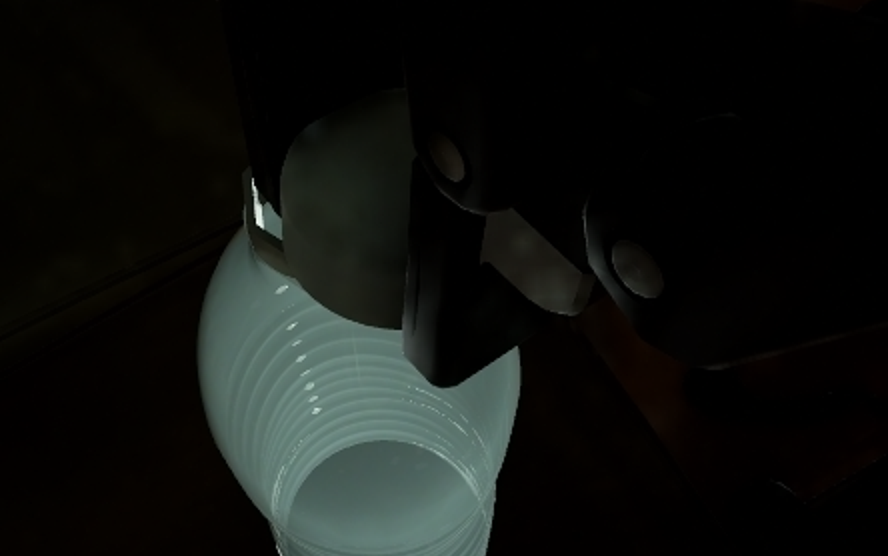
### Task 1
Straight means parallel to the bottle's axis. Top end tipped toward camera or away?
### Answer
away
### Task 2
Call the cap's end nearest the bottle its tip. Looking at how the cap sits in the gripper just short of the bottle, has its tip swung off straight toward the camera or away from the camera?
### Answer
Its tip has swung 6° toward the camera.
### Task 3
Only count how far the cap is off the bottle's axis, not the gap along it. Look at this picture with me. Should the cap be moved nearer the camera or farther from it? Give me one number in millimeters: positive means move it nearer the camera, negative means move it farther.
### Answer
-12.9 mm
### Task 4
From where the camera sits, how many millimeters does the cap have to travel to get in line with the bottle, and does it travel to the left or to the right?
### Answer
8.7 mm, to the left
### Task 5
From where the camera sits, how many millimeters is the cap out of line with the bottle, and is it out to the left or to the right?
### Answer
8.7 mm, to the right
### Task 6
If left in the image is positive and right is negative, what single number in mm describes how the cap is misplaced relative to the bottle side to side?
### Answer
-8.7 mm
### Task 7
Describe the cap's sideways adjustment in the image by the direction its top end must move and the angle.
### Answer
Left, 7°
